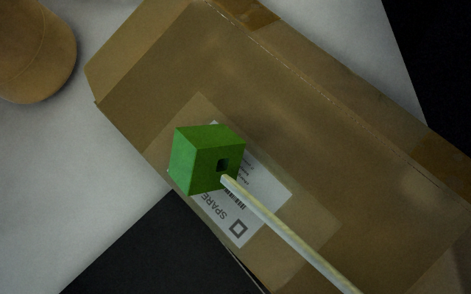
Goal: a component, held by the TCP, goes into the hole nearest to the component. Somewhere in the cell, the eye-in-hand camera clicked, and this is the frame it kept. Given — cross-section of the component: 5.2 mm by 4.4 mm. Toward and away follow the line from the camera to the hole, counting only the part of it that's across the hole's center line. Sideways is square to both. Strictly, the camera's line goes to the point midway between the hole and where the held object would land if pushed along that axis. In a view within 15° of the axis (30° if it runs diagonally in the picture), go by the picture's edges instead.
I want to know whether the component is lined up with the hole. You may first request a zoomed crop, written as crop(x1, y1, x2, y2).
crop(170, 130, 270, 230)
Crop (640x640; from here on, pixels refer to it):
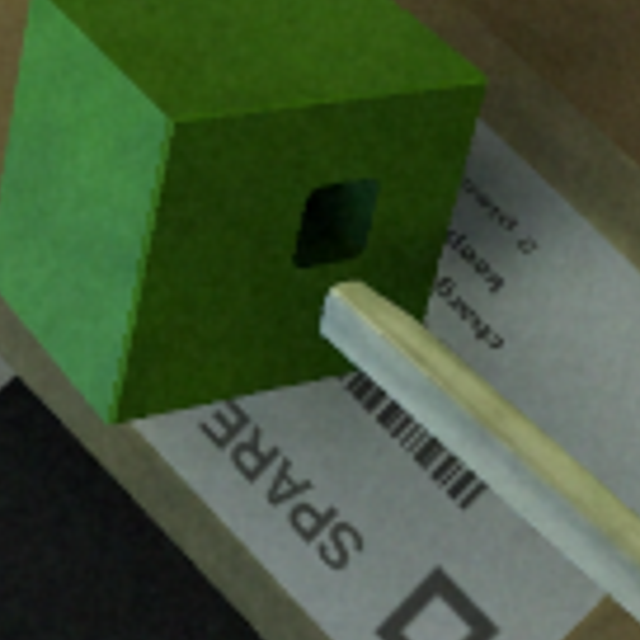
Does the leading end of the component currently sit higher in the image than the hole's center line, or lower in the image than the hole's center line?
lower
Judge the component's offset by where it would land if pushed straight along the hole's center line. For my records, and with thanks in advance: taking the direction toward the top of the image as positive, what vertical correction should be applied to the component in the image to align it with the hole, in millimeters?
+5 mm
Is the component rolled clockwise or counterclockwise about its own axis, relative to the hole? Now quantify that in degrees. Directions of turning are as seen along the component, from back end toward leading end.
Can't tell exactly from this view: probably between 4 degrees clockwise and 25 degrees counterclockwise. I'd look again from closer, or from another side.
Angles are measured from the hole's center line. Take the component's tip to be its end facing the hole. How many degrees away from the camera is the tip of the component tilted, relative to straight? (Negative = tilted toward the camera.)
-6°
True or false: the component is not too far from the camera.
True
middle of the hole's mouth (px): [336, 223]
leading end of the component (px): [337, 304]
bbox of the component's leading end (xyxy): [317, 276, 356, 330]
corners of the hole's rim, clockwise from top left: [309, 187], [383, 176], [362, 258], [289, 271]
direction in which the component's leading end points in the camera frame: [-0.64, -0.50, 0.58]
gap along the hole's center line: 8 mm
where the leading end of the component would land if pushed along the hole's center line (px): [287, 253]
